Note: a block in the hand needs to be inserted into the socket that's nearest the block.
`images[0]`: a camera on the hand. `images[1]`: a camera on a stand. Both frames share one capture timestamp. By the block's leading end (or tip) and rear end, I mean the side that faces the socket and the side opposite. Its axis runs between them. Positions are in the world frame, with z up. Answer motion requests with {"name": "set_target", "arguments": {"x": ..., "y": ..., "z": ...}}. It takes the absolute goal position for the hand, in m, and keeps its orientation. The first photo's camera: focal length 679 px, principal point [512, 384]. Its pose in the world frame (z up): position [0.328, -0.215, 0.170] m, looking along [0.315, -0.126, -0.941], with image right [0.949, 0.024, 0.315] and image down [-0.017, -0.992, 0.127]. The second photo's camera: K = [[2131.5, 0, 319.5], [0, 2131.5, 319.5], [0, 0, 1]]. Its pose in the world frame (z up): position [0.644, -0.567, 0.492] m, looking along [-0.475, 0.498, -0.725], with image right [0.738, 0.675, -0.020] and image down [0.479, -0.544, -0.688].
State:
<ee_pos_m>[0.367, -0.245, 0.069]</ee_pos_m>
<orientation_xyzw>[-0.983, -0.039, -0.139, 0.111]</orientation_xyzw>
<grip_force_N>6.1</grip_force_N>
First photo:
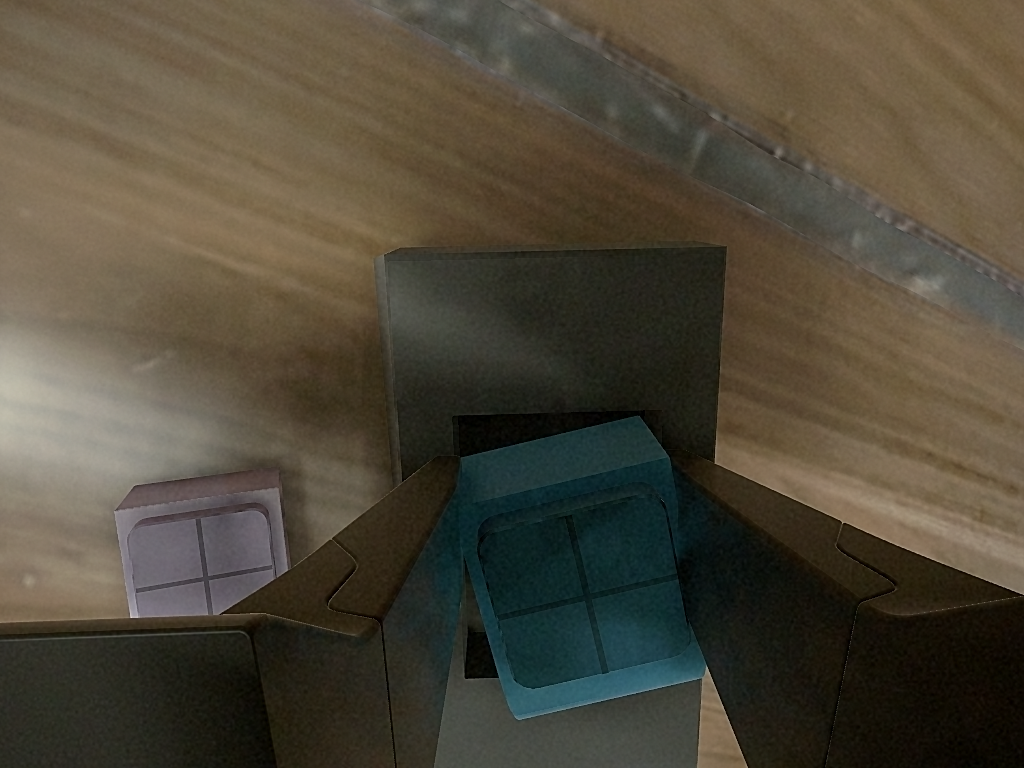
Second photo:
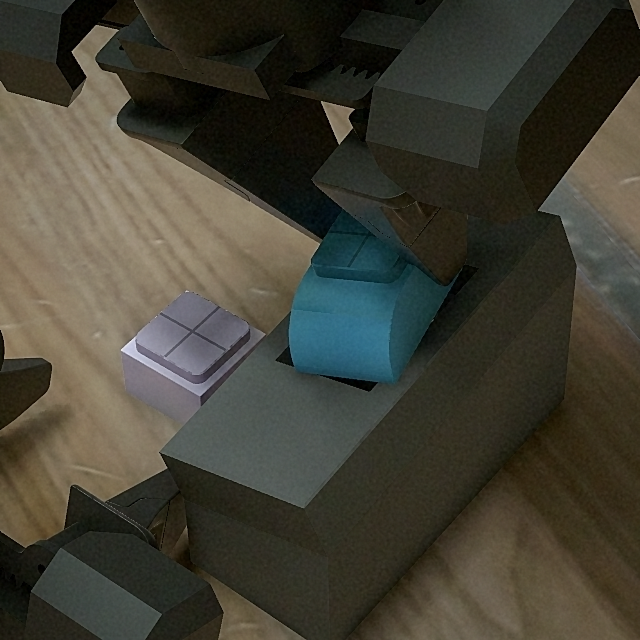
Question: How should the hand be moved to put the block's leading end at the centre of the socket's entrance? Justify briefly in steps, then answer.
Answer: Now at [0.367, -0.245, 0.069]
Move by [-0.003, 0.001, -0.002]
x: 0.367 - 0.003 = 0.364
y: -0.245 + 0.001 = -0.244
z: 0.069 - 0.002 = 0.067
So: {"name": "set_target", "arguments": {"x": 0.364, "y": -0.244, "z": 0.067}}
